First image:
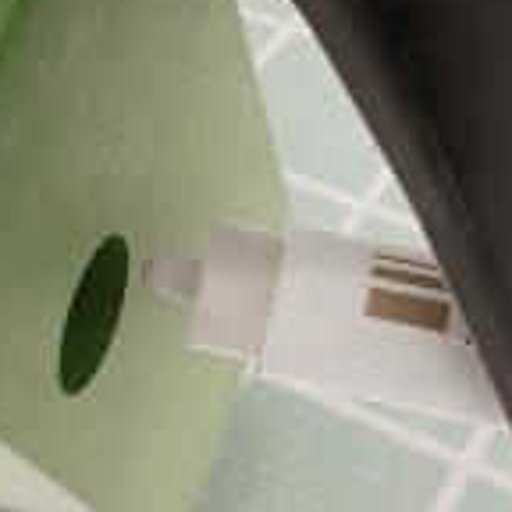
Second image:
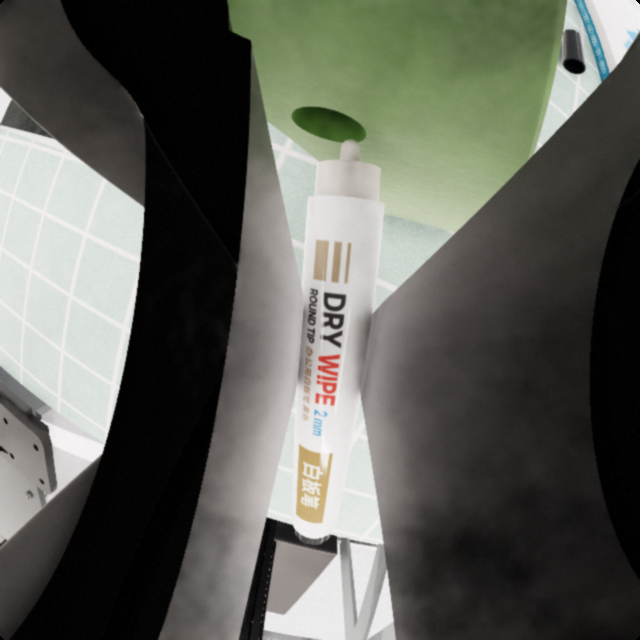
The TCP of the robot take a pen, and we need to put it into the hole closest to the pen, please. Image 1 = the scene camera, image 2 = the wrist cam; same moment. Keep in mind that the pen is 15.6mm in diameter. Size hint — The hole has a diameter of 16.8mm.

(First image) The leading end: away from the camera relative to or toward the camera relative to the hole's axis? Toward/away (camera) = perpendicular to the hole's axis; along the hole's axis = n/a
Away

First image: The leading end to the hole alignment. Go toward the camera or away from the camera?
Toward

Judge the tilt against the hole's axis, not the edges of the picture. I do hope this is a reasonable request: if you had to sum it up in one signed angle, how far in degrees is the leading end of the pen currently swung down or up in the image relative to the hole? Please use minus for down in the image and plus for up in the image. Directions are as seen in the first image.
-5°

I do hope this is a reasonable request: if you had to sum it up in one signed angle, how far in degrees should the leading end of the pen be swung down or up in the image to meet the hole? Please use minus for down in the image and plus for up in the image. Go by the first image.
+5°

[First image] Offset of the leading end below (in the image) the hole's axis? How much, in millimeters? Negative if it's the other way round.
-5.8

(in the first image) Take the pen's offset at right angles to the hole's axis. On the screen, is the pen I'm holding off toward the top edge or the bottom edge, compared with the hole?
top

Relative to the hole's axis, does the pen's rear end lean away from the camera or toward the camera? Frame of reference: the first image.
Away

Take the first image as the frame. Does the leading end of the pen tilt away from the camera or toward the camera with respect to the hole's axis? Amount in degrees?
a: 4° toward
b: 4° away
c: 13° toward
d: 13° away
c
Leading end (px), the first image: [142, 269]
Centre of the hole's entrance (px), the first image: [95, 315]
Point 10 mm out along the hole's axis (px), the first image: [188, 344]
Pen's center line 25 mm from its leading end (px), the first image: [390, 322]
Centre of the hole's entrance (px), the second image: [328, 126]
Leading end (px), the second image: [351, 139]
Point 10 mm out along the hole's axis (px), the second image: [315, 166]
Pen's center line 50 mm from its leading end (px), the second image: [331, 366]
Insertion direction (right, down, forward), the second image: [0.29, -0.94, -0.19]
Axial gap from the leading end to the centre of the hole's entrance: 2.7 mm
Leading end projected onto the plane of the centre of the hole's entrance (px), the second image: [354, 128]
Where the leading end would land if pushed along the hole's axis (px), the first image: [117, 261]
